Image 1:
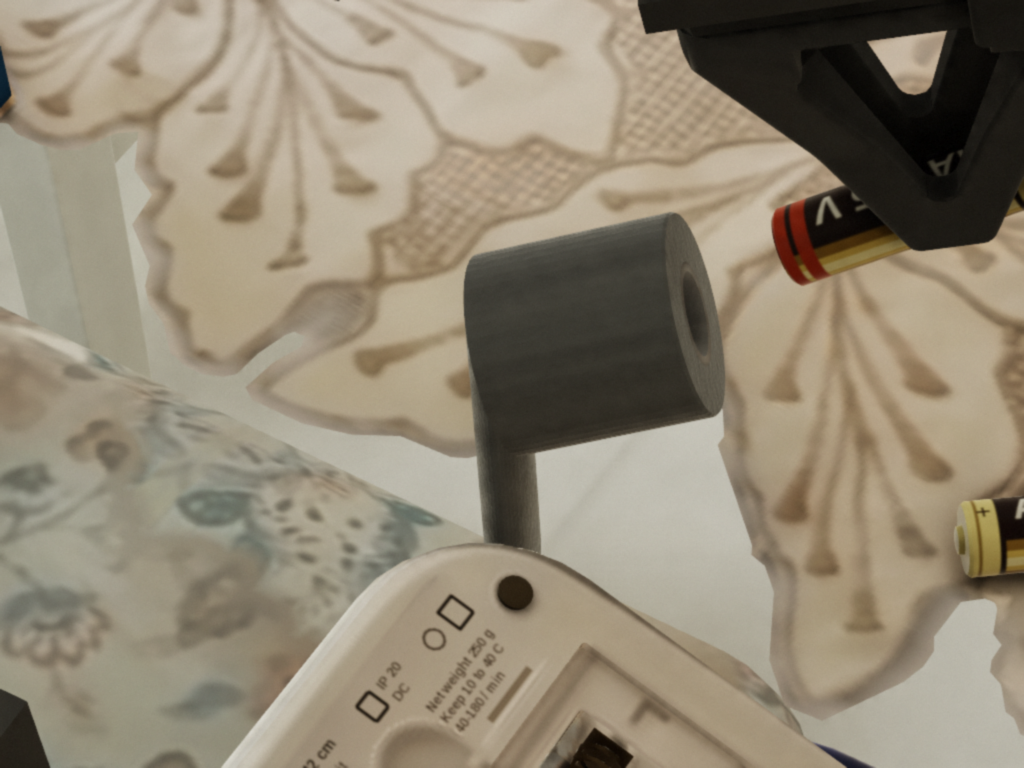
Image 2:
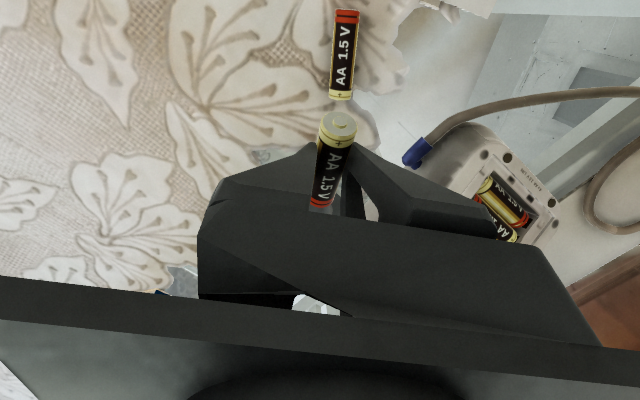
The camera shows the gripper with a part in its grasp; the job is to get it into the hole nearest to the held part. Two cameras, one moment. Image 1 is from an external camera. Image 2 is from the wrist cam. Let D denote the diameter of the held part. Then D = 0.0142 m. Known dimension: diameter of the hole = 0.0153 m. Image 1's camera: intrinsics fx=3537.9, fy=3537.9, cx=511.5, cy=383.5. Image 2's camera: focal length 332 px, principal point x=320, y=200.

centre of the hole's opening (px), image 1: x=695, y=313
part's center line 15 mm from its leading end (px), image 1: x=865, y=221
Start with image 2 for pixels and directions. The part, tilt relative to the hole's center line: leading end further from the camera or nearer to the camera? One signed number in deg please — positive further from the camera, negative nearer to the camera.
9.3
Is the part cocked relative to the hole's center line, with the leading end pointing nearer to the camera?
no
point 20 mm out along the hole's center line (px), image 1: x=805, y=290
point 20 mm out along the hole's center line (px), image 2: x=322, y=182
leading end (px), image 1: x=786, y=248
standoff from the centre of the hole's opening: 19.4 mm
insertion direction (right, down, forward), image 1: [-0.94, 0.20, 0.26]
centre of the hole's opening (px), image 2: x=316, y=207
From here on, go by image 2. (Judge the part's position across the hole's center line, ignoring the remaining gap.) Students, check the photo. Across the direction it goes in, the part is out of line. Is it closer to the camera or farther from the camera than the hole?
Closer
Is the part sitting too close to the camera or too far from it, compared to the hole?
Too close
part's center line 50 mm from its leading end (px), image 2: x=340, y=121
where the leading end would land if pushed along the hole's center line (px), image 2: x=313, y=221
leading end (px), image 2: x=319, y=196
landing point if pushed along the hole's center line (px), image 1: x=678, y=271
